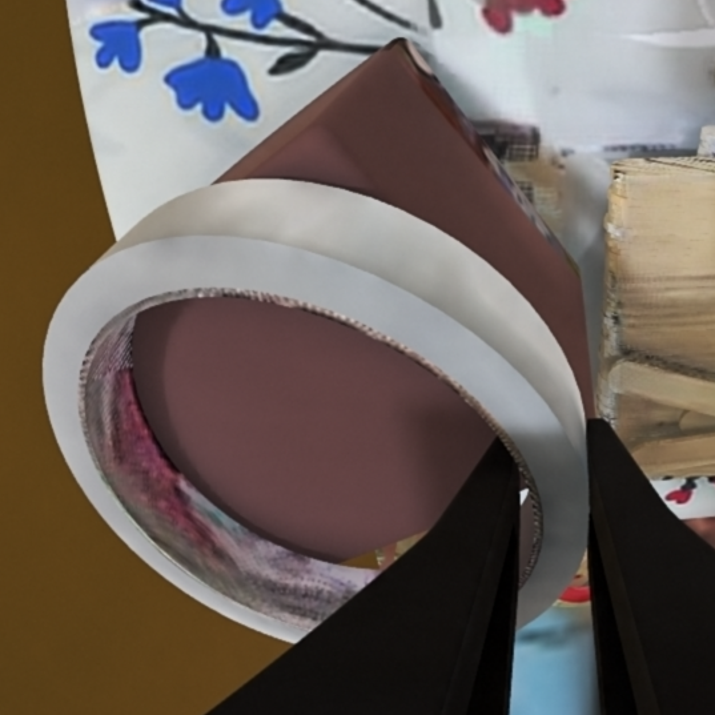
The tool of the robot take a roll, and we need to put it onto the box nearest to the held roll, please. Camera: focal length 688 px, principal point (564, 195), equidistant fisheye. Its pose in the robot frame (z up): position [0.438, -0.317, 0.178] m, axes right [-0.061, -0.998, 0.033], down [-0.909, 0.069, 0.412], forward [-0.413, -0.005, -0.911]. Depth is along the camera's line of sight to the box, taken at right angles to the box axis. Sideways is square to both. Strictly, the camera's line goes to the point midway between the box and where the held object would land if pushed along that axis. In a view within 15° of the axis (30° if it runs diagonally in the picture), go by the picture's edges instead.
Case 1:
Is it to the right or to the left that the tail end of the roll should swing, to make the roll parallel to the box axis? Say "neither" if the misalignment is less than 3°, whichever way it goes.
neither
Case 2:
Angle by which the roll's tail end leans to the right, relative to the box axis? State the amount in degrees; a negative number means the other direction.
-1.0
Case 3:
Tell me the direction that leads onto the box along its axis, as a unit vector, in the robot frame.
[0.00, 0.00, -1.00]
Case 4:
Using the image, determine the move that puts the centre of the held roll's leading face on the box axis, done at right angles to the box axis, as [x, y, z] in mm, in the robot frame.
[2.3, 4.7, 0.0]
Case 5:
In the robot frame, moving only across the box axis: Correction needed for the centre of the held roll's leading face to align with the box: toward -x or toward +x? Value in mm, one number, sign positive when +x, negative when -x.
2
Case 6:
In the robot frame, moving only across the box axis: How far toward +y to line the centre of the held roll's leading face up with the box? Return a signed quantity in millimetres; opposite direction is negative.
5
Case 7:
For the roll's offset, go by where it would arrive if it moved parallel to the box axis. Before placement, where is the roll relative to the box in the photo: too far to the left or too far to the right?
It's too far to the right.
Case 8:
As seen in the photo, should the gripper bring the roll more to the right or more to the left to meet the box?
It should bring it more to the left.
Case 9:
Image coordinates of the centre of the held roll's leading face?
(321, 436)
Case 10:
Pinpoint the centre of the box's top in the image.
(298, 417)
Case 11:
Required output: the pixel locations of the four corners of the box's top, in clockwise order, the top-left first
(48, 356), (314, 127), (602, 459), (303, 579)
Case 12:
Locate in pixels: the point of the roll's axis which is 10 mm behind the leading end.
(307, 475)
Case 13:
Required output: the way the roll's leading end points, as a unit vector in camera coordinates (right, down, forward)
[-0.02, -0.40, 0.91]
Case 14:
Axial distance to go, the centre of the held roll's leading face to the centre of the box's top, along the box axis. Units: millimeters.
2 mm
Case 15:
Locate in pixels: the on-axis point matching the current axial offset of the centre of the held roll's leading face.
(294, 427)
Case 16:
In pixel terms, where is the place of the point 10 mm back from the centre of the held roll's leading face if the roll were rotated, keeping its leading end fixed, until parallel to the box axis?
(308, 476)
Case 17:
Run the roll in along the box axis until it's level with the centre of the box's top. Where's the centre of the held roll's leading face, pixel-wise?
(325, 427)
